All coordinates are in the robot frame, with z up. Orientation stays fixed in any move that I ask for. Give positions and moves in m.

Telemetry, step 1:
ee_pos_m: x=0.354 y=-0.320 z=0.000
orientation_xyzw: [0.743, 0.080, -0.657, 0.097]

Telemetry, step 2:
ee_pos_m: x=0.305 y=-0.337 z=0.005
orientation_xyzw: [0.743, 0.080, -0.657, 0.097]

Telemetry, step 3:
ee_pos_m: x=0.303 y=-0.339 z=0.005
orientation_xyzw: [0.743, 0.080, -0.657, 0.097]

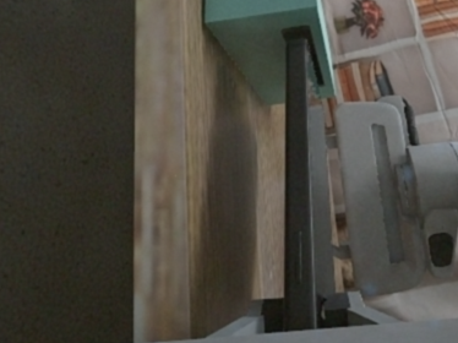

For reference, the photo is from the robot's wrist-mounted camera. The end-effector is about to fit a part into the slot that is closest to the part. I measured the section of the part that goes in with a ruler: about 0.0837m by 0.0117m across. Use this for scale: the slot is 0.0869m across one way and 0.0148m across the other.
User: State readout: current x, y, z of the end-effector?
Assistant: x=0.303 y=-0.339 z=0.005
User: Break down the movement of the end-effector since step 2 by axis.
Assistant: x=-0.002 y=-0.002 z=0.000
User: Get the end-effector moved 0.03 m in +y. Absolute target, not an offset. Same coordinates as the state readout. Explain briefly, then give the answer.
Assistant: Now at x=0.303 y=-0.339 z=0.005
Move by x=0.000 y=0.030 z=0.000
x: 0.303 + 0.000 = 0.303
y: -0.339 + 0.030 = -0.309
z: 0.005 + 0.000 = 0.005
Final answer: x=0.303 y=-0.309 z=0.005
